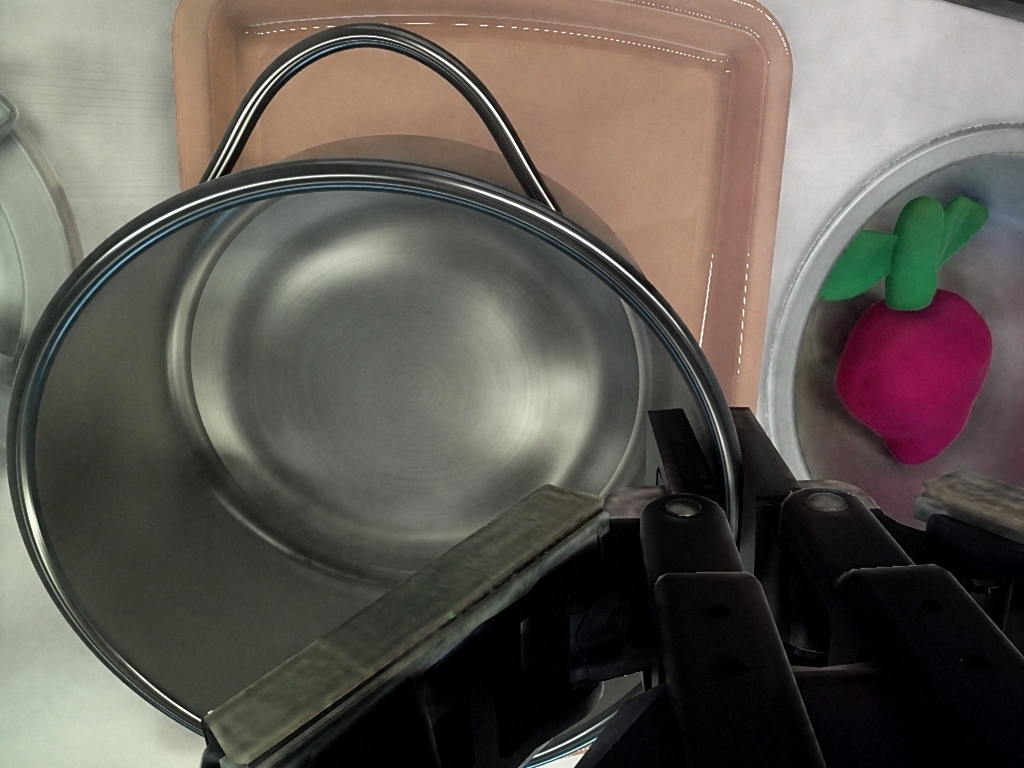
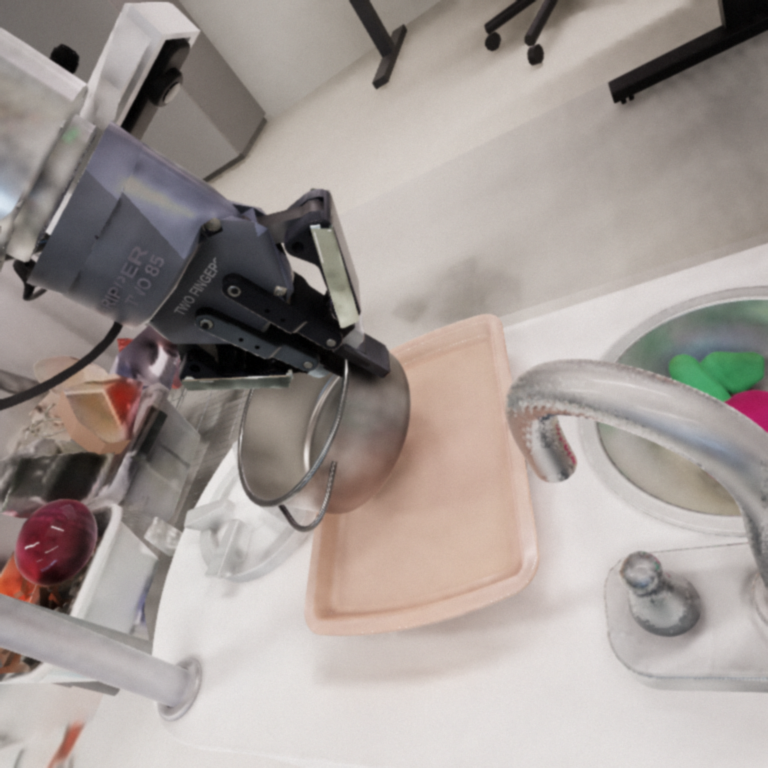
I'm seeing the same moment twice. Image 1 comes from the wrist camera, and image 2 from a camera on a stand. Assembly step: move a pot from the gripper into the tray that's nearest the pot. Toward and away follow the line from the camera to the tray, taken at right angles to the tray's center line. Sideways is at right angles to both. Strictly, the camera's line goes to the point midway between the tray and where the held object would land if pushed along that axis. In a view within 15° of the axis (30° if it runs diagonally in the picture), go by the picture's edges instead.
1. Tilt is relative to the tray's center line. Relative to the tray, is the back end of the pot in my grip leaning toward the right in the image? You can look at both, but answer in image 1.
No
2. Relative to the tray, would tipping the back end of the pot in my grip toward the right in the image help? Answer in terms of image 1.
Yes
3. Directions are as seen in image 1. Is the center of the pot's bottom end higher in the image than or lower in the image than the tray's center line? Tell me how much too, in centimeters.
higher, 1.49 cm
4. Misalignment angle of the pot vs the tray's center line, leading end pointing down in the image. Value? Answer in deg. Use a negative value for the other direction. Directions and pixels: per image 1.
-10
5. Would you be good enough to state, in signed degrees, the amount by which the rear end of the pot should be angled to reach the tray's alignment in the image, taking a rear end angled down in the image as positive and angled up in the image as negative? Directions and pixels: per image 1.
-10°
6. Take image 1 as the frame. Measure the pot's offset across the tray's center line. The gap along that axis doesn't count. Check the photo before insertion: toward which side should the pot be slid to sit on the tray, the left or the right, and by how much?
The right, 25.6 mm
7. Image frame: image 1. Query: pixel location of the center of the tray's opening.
(499, 411)
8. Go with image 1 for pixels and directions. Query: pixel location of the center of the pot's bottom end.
(415, 389)
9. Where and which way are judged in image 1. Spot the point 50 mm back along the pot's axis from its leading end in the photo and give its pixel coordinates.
(377, 517)
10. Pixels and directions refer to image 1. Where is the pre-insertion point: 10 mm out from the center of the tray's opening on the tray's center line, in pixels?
(508, 422)
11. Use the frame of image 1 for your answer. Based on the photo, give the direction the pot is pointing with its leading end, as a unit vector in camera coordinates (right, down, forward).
[0.03, -0.44, 0.90]
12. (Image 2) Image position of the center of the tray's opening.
(409, 454)
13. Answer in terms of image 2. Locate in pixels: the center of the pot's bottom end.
(356, 430)
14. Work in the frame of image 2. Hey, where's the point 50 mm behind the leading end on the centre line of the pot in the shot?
(293, 408)
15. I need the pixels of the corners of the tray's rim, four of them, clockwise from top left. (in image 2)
(340, 378), (489, 313), (528, 586), (309, 631)
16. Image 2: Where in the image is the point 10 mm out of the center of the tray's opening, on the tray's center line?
(401, 447)
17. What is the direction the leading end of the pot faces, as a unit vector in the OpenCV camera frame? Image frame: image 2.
[0.75, 0.32, 0.58]
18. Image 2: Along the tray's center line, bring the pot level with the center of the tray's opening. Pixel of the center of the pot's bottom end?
(377, 449)
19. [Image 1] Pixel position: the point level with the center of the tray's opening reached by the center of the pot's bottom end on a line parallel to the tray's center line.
(399, 362)
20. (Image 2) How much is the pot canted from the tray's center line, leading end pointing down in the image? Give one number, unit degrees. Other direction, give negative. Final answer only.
-20
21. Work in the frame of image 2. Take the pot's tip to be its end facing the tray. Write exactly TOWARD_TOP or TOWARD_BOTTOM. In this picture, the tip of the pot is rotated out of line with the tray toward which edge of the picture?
TOWARD_TOP
